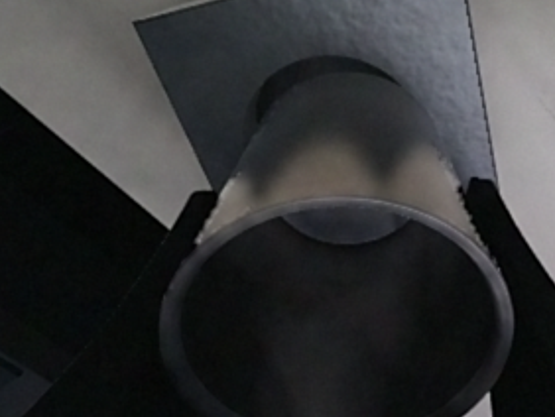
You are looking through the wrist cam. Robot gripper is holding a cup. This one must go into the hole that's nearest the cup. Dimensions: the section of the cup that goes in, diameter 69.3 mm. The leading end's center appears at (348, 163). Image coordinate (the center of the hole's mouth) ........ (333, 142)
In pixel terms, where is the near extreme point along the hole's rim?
(343, 56)
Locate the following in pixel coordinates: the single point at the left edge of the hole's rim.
(242, 132)
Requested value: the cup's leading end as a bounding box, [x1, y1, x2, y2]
[251, 71, 441, 241]
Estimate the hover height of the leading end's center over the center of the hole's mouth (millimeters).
14.3
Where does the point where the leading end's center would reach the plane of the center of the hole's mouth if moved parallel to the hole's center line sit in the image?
(349, 146)
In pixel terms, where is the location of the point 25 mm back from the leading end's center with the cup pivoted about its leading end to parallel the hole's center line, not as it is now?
(345, 201)
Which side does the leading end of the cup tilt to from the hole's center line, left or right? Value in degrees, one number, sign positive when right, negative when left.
-1
